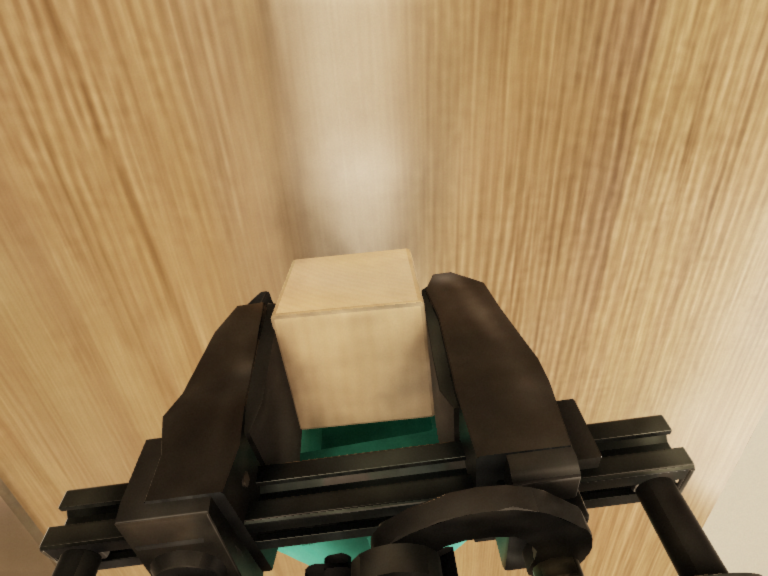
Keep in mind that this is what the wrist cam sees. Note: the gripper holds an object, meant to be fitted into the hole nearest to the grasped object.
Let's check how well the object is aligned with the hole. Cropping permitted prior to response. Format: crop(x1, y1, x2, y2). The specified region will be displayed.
crop(200, 210, 530, 540)
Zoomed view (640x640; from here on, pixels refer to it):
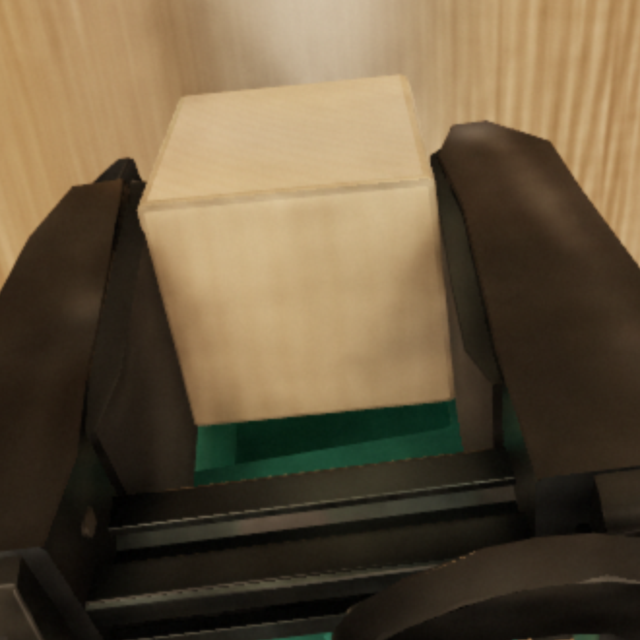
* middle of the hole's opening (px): (316, 358)
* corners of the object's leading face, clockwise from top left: (220, 288), (432, 266), (458, 403), (189, 430)
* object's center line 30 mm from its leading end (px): (292, 127)
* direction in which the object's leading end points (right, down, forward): [0.11, 0.91, 0.41]
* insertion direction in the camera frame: [0.18, 0.84, 0.51]
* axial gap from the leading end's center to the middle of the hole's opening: 4 mm
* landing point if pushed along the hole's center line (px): (331, 363)
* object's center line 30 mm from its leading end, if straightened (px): (271, 144)
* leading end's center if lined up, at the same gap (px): (309, 334)
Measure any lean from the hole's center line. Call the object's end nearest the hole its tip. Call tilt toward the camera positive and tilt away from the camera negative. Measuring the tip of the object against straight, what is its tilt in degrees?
+6°
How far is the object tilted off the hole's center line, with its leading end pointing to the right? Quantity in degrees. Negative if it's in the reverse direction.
-6
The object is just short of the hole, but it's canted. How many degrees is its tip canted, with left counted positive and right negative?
+6°
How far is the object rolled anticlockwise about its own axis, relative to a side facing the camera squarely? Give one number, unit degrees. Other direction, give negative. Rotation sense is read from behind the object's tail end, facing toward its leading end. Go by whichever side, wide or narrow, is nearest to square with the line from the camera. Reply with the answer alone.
-6
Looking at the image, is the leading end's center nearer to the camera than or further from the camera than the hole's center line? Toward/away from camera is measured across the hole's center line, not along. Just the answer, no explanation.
nearer
